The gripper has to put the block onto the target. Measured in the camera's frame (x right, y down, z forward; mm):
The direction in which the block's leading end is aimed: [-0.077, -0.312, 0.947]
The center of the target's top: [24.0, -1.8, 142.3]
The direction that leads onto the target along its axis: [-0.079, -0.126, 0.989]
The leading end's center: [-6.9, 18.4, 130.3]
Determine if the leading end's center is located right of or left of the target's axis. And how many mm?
Left, 31.9 mm
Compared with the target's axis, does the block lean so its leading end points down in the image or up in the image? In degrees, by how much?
Up, 11 degrees
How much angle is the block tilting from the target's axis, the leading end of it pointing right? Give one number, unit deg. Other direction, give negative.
0
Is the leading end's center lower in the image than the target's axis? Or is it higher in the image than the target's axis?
Lower
